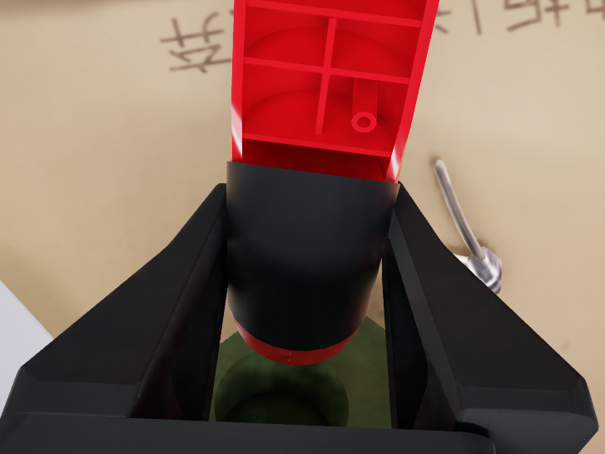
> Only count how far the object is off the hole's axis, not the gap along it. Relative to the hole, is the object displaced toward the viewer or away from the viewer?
Away from the viewer
